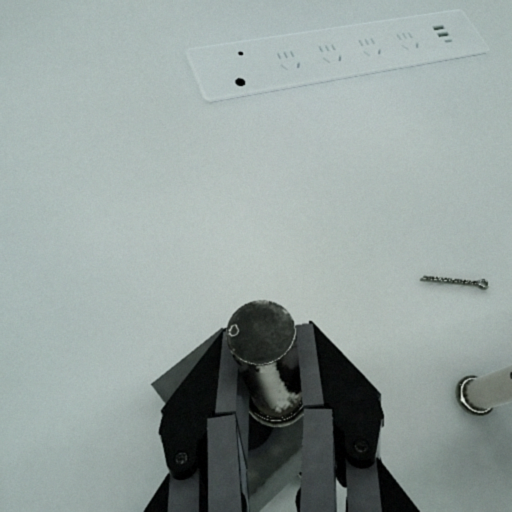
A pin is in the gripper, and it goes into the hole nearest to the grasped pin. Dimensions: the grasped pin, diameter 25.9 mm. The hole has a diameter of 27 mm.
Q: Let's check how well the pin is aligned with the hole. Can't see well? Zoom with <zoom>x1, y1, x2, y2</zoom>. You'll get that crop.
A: <zoom>160, 272, 400, 512</zoom>
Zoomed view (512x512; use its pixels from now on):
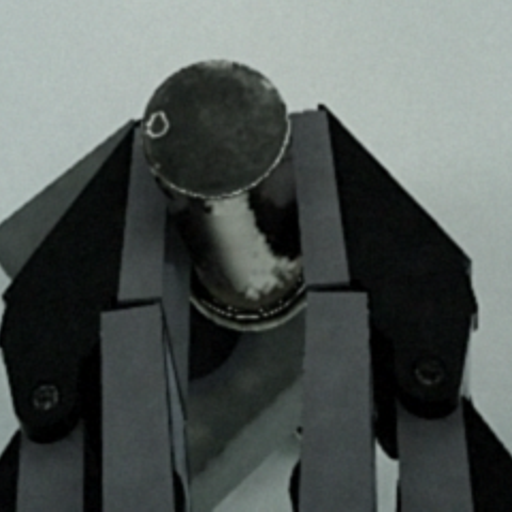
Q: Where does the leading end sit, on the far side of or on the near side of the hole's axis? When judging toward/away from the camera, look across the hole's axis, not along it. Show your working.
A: Leading end at (250, 259), hole at (180, 315)
Gap along the axis ≈ 33.4 mm
Pushed straight in, it lands at (264, 314)
Its miss has a component of 29.3 px to the near side
Scale that way ≈ 4.75 px/mm
Offset = 29.3 / 4.75 = 6.2 mm
=> Near side
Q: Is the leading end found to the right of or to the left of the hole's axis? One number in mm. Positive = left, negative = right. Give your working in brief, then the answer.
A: Leading end at (250, 259), hole at (180, 315)
Gap along the axis ≈ 33.4 mm
Pushed straight in, it lands at (264, 314)
Its miss has a component of 79.5 px right
Scale that way ≈ 4.78 px/mm
Offset = 79.5 / 4.78 = 16.6 mm
=> -16.6
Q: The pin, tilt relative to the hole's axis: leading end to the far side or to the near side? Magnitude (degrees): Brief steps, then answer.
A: If it were straight, the pin would be seen about 20° from end-on
It's seen about 16° from end-on
Its tail end leans 20 - 16 = 4° to the near side, so its leading end points to the far side
=> Far side, 4°
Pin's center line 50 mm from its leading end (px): (224, 165)
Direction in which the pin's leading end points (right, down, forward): [0.11, 0.51, 0.85]
